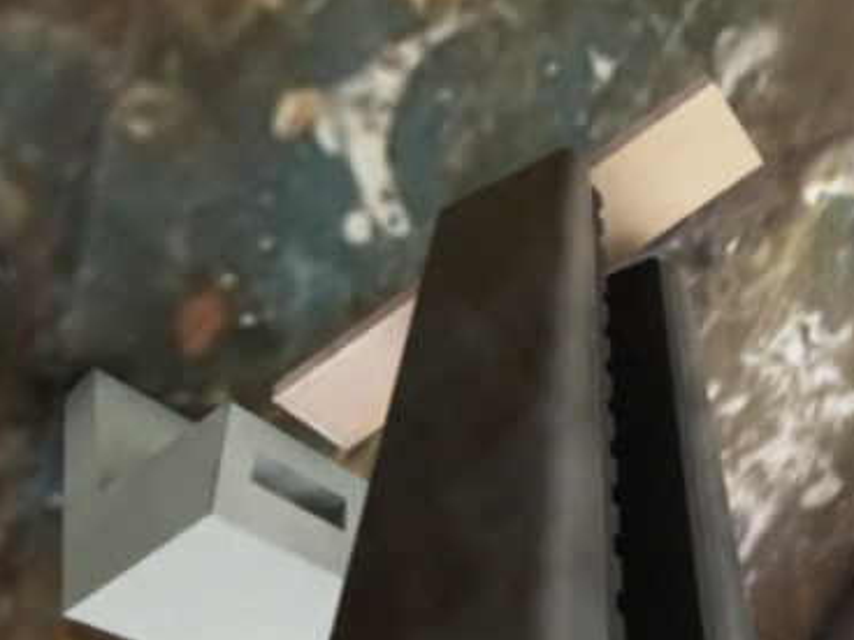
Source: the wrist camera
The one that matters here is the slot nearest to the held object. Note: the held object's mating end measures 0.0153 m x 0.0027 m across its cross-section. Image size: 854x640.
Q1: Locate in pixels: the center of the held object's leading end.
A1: (309, 419)
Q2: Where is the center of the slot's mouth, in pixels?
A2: (301, 490)
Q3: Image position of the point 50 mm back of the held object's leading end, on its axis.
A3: (591, 222)
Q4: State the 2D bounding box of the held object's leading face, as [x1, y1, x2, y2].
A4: [270, 385, 346, 450]
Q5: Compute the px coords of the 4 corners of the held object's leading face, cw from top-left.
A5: (272, 385), (346, 435), (345, 450), (270, 401)
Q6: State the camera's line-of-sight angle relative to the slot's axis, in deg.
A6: 54°
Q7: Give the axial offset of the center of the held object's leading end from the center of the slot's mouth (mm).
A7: 3.6 mm
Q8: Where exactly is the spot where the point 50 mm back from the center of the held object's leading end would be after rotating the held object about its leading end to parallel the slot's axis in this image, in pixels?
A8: (591, 224)
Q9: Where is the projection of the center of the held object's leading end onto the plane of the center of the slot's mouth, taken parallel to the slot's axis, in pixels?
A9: (291, 432)
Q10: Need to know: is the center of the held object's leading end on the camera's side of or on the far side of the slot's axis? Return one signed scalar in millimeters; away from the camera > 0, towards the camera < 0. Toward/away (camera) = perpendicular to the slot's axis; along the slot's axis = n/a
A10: 4.1
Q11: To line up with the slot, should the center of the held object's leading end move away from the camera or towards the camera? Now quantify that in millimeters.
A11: towards, 4.1 mm
